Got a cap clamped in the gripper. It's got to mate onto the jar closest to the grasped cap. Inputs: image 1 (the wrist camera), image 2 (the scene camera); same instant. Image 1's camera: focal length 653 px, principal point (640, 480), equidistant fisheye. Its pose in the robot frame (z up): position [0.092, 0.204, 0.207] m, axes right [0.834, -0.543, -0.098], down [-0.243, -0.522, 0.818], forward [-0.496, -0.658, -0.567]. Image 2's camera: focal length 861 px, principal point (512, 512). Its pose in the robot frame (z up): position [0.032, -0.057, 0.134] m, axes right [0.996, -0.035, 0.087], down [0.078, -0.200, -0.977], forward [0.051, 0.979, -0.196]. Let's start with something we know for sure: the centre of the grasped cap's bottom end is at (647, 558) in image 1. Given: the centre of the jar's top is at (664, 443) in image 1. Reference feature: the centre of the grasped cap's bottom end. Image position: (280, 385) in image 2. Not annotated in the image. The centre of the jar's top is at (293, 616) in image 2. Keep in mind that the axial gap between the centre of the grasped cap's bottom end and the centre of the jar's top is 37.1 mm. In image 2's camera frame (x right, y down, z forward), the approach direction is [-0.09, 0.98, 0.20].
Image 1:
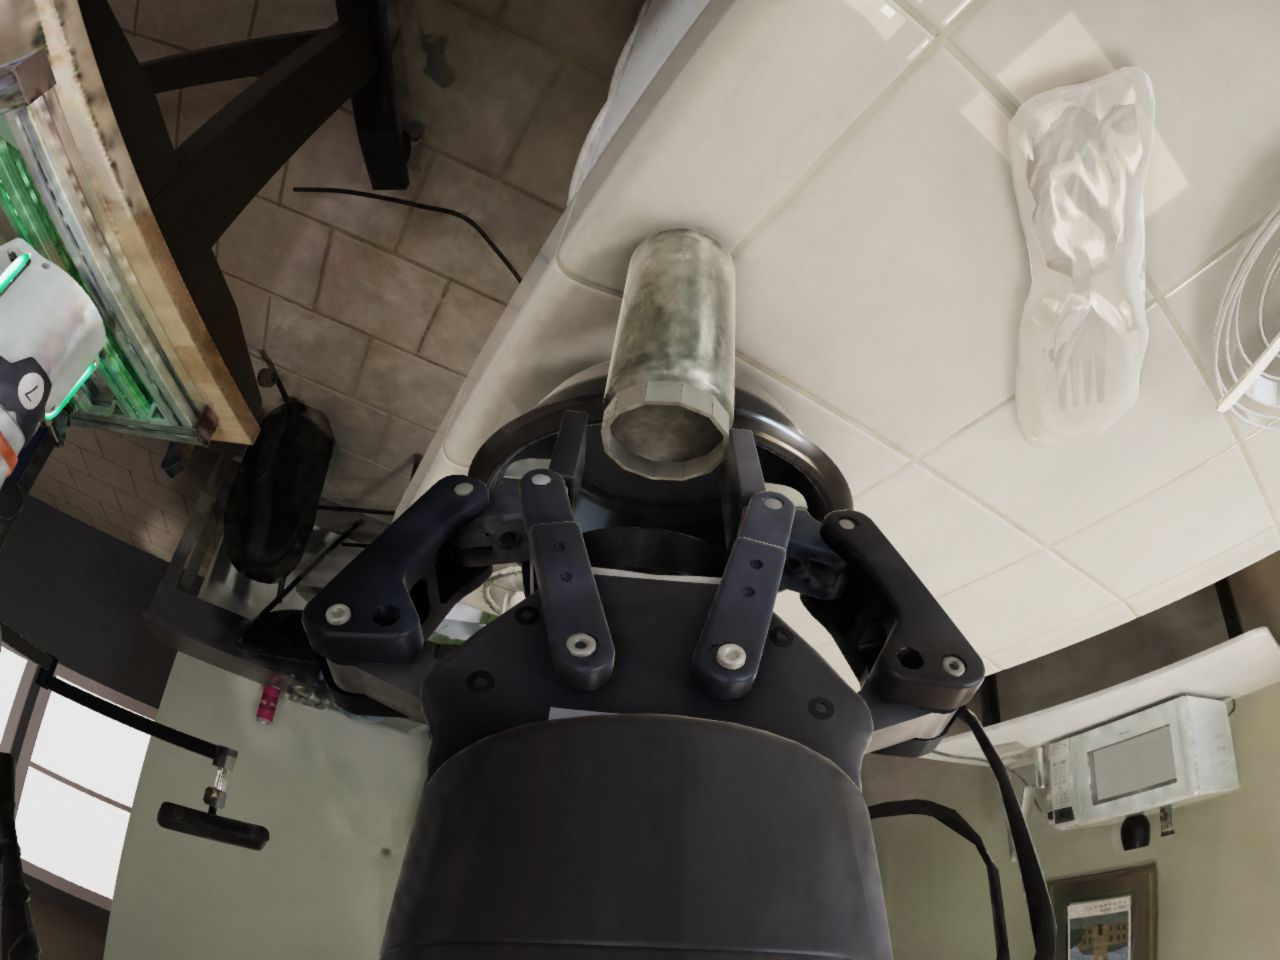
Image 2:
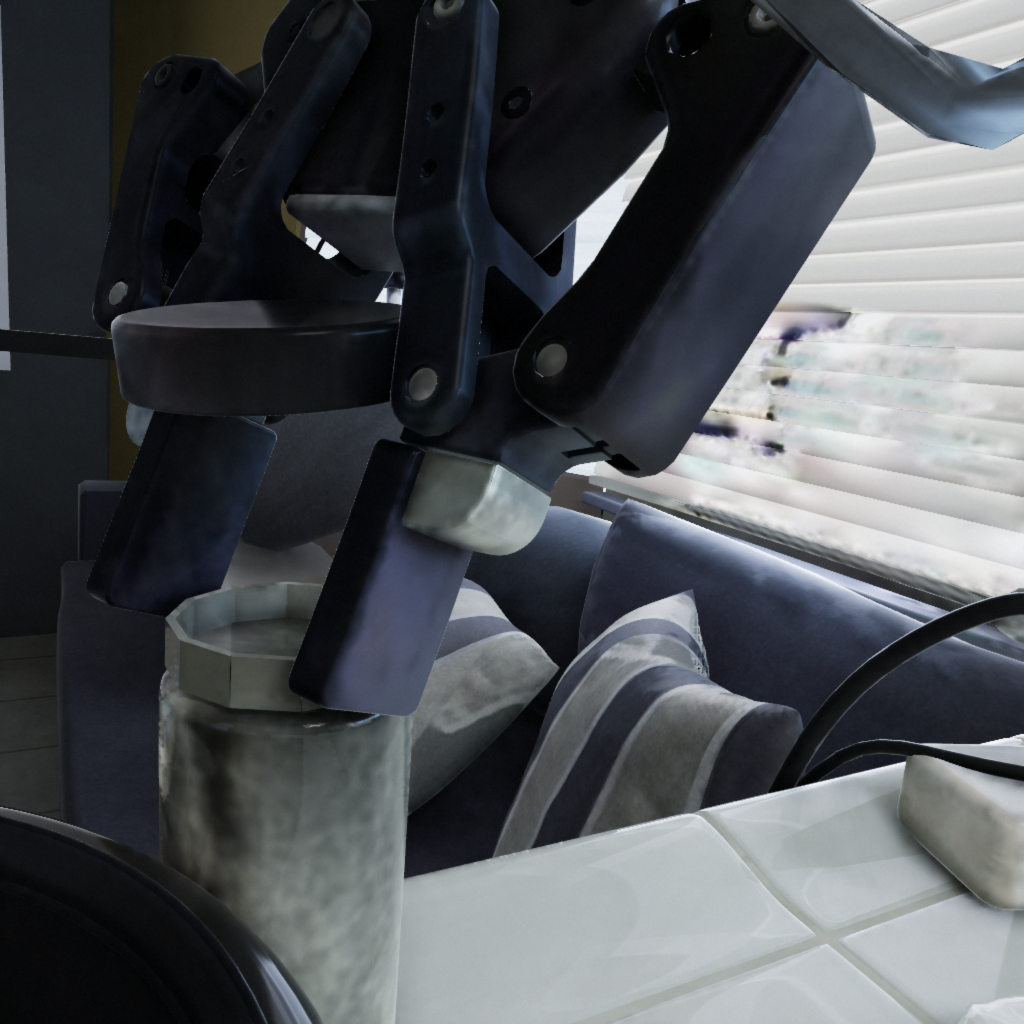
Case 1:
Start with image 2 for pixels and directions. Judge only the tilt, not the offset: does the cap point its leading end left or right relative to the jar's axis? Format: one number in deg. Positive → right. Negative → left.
7

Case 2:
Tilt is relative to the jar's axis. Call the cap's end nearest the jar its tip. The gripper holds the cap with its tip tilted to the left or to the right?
The tip is tilted to the right.

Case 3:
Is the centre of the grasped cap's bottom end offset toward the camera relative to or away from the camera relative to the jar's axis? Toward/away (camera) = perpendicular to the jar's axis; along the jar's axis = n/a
toward

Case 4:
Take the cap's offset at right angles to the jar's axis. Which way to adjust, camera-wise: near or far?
Far.

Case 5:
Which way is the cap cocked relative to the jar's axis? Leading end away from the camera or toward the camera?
away

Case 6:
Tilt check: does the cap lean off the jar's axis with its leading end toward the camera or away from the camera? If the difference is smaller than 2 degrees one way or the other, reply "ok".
away
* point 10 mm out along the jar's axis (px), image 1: (662, 471)
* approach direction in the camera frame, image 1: [0.10, -0.82, 0.57]
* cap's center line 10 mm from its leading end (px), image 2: (275, 318)
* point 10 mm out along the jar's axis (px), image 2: (295, 556)
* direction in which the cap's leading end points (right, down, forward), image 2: [0.00, 0.95, 0.32]
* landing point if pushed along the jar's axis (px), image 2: (273, 617)
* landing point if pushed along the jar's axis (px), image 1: (659, 449)
